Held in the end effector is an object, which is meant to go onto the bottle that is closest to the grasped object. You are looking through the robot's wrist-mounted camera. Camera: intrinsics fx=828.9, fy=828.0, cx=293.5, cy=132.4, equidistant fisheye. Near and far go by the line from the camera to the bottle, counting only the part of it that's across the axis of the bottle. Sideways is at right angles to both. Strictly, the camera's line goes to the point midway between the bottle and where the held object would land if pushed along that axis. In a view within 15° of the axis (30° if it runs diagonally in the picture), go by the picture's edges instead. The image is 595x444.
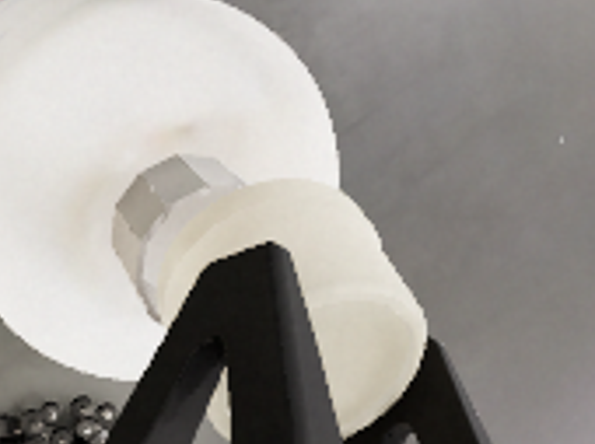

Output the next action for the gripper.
Swing the object's rear end 11 degrees right and 10 degrees towards the camera, pivoting on its leading end. Move the object 5.5 mm left and 1.8 mm away from the camera. Then push it straight on.
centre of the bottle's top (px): [216, 265]
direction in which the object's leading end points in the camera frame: [-0.35, -0.49, 0.80]
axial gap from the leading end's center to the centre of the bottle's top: 16.6 mm
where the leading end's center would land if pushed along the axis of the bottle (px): [232, 240]
